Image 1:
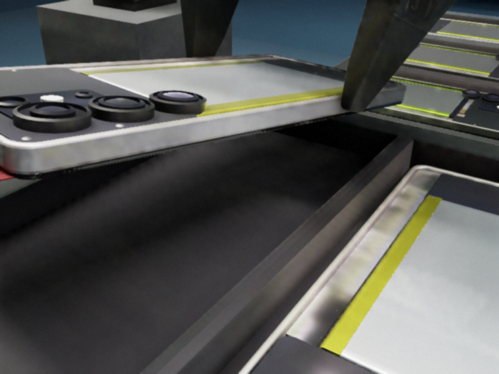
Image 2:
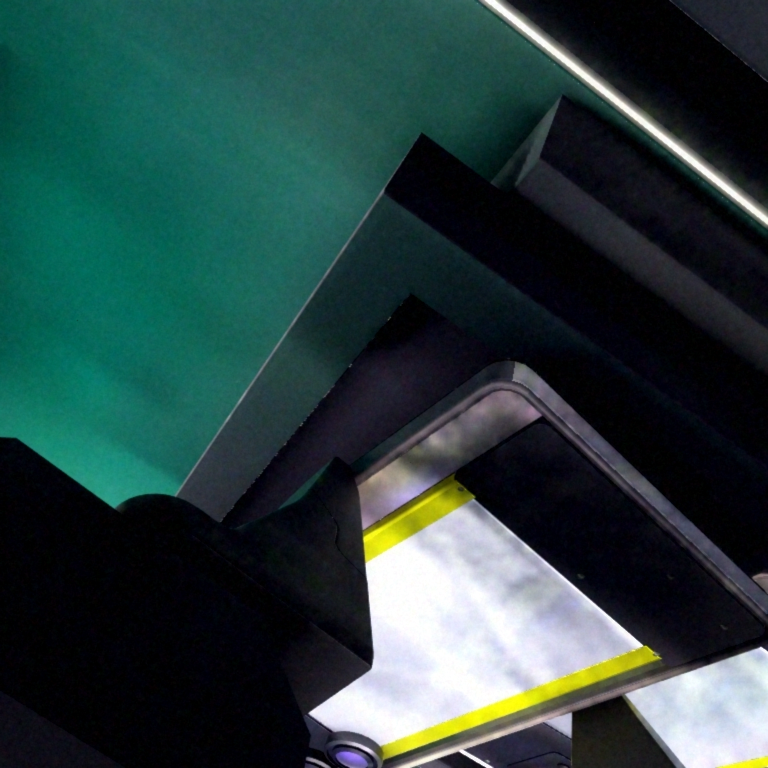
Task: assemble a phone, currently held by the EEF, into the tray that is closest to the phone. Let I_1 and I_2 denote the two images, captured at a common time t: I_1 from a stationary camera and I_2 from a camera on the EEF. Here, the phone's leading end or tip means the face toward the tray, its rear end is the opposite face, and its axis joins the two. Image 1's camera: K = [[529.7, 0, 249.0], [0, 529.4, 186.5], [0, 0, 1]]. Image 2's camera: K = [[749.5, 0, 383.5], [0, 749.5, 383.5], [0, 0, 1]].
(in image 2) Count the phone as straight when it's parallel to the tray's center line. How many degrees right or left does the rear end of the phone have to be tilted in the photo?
3° left.

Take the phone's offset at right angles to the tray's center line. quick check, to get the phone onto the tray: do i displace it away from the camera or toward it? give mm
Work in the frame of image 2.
away from the camera, 14.6 mm

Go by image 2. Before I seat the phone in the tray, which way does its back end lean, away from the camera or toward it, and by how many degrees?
Toward the camera, by 8 degrees.

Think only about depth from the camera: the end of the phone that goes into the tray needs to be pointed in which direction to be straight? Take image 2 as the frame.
Toward the camera

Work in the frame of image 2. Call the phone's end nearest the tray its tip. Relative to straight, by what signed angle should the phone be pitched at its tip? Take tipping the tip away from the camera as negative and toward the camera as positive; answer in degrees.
+8°

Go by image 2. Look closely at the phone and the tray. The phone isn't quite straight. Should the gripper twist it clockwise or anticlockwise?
anticlockwise

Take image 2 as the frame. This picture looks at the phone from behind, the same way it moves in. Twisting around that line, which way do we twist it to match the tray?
Counterclockwise.
